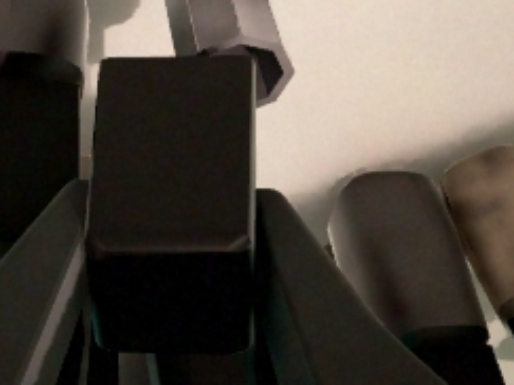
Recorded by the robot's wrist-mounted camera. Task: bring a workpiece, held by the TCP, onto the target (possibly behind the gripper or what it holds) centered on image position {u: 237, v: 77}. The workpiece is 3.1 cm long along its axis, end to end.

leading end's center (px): (179, 120)
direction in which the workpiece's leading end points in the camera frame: [0.08, -0.47, 0.88]
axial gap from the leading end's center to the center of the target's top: 4.1 mm
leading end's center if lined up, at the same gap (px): (243, 100)

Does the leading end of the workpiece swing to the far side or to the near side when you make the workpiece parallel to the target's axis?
near side

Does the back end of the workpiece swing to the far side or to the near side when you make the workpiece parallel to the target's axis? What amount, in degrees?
14.4° to the far side

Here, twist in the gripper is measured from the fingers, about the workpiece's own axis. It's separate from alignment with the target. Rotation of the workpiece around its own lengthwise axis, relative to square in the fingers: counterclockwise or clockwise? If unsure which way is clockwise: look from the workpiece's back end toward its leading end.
counterclockwise

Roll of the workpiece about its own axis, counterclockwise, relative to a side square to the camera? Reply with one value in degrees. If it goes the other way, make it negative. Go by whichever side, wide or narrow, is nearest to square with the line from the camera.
4.7

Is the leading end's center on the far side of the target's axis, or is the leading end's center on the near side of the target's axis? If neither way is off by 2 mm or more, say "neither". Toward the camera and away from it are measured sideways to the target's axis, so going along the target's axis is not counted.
neither

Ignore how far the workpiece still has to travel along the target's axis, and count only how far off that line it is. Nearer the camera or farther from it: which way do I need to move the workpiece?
Nearer the camera.

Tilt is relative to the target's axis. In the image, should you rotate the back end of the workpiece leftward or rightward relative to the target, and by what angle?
Rightward, 7.3°

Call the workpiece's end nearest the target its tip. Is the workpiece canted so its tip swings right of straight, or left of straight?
Right
